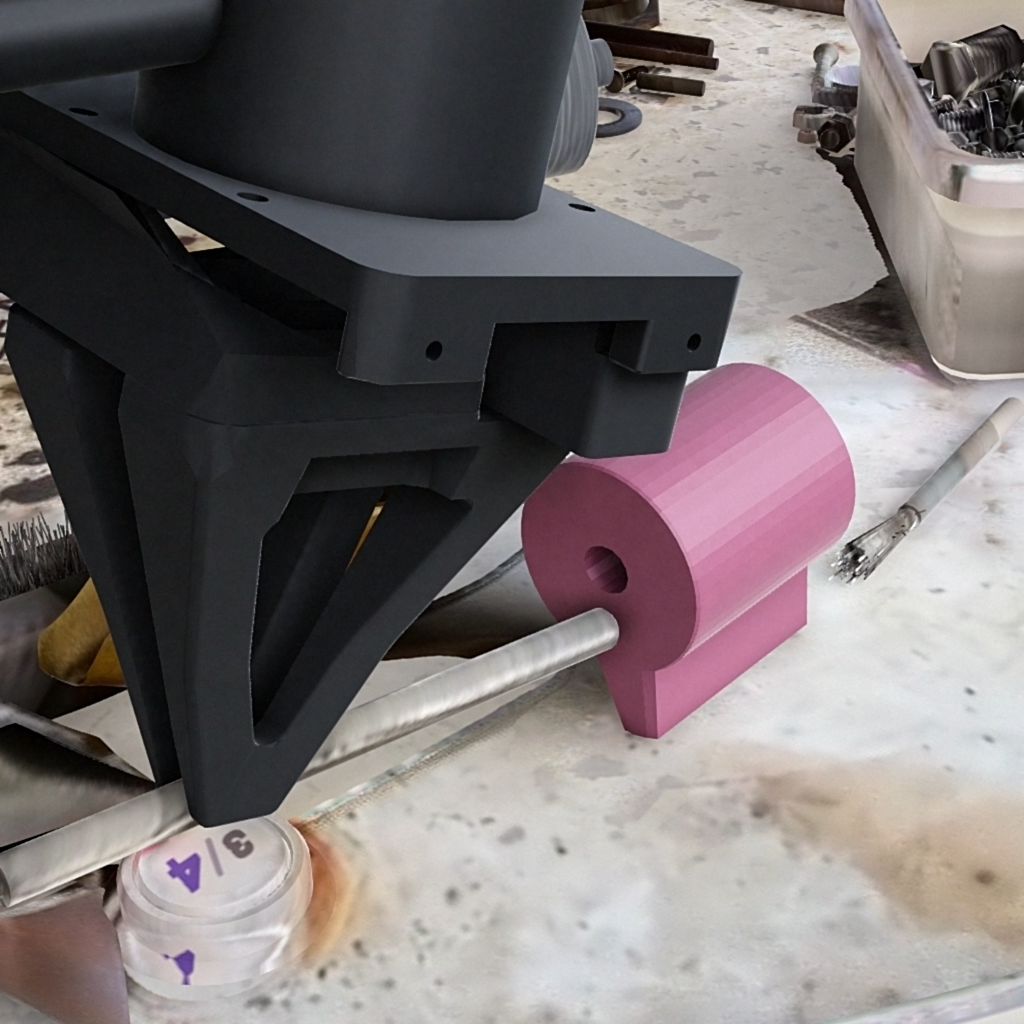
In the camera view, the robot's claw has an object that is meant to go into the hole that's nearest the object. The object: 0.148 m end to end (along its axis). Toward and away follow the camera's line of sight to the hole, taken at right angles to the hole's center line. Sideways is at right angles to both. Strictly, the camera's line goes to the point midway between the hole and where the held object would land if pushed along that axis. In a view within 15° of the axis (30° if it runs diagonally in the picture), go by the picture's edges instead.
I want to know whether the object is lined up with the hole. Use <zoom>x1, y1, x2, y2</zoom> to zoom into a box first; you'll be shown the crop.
<zoom>450, 540, 710, 800</zoom>
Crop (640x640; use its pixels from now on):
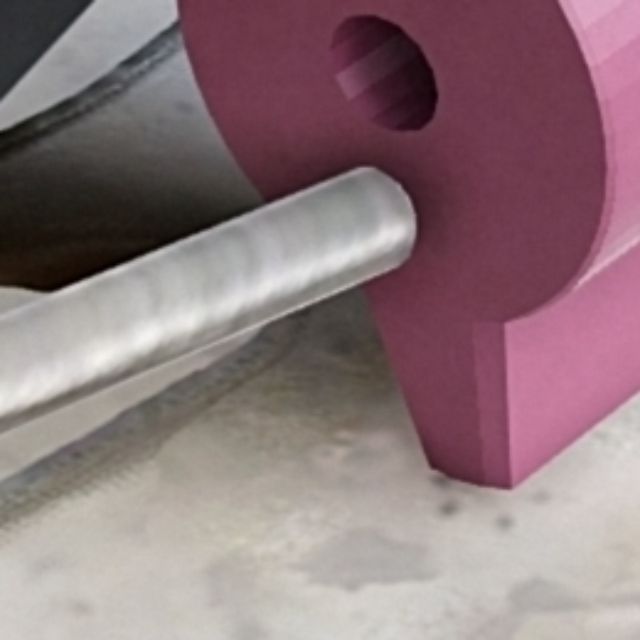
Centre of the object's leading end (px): (391, 211)
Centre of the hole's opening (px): (383, 73)
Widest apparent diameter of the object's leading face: 104 px
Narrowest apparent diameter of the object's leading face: 61 px
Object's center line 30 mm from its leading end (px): (64, 342)
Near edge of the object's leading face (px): (418, 193)
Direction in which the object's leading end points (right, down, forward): [0.77, -0.27, 0.57]
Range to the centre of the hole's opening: 36.7 cm
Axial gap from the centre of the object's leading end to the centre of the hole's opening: 3.5 mm
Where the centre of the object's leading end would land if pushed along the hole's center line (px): (422, 189)

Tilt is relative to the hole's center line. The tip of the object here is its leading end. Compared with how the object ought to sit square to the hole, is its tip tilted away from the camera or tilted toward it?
Toward it

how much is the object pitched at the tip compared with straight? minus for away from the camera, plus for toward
+2°

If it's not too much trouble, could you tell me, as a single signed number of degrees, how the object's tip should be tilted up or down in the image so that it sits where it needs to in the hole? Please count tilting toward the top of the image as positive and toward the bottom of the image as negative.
+11°

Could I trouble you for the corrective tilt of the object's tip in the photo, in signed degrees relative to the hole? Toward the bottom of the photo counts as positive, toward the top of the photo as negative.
-11°
